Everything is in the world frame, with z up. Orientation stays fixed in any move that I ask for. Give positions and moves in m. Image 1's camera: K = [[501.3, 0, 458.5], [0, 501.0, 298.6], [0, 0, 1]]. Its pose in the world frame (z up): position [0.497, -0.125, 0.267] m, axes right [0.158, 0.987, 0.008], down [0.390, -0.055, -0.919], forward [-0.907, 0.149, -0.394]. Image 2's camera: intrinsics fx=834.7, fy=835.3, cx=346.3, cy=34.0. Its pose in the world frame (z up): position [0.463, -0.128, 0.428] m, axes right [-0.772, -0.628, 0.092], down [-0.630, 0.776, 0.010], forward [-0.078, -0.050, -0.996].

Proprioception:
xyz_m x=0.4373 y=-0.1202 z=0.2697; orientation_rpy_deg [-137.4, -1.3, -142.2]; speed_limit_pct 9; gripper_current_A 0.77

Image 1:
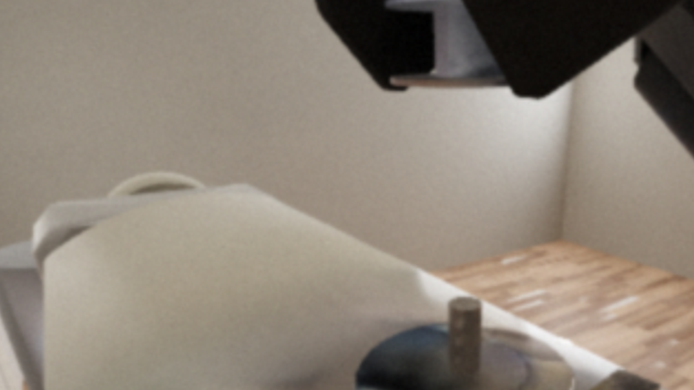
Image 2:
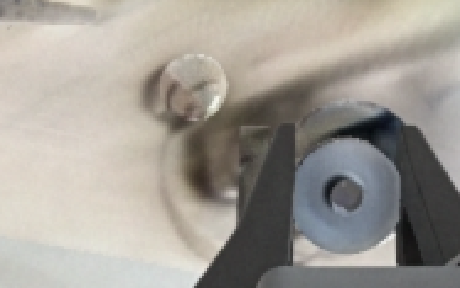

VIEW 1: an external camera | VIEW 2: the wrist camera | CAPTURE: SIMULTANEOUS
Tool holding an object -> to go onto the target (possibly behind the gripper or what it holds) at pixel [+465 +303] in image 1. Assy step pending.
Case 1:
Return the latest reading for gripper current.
0.77 A
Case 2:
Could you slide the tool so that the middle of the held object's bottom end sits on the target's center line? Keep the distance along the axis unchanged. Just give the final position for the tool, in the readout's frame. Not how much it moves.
x=0.4293 y=-0.1198 z=0.2697
